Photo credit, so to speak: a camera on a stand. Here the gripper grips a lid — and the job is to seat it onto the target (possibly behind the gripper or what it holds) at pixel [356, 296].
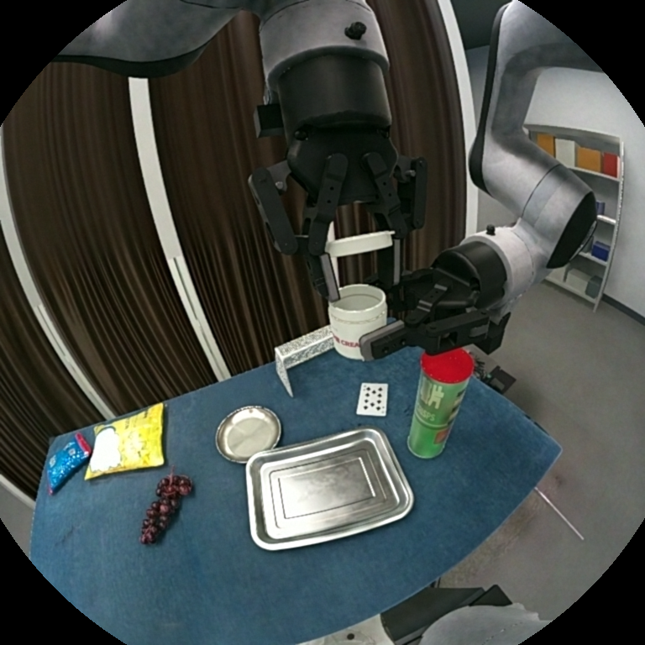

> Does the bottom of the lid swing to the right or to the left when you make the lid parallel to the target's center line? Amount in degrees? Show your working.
Bottom at (357,250)
10 mm back along its center line: (354,237)
If it were straight, that would be at (356,237)
The difference has a component of 1.4 px to the left
At about 1.35 px/mm, that's 1.4 / 1.35 = 1.0 mm
Its top leans asin(1.0 / 10) = 6° that way, so its bottom points to the right
Answer: left, 6°
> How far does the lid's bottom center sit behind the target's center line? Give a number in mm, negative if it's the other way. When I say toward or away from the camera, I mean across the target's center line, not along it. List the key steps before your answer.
Bottom at (357,250), target at (356,296)
Gap along the axis ≈ 36.2 mm
Pushed straight on, it lands at (361,293)
Its miss has a component of 3.3 px away from the viewer
Scale that way ≈ 0.58 px/mm
Offset = 3.3 / 0.58 = 5.7 mm
Answer: 5.7
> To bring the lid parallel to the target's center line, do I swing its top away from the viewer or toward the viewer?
toward
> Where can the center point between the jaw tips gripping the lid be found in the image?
(360,286)
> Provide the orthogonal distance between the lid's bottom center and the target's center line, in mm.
6.8 mm
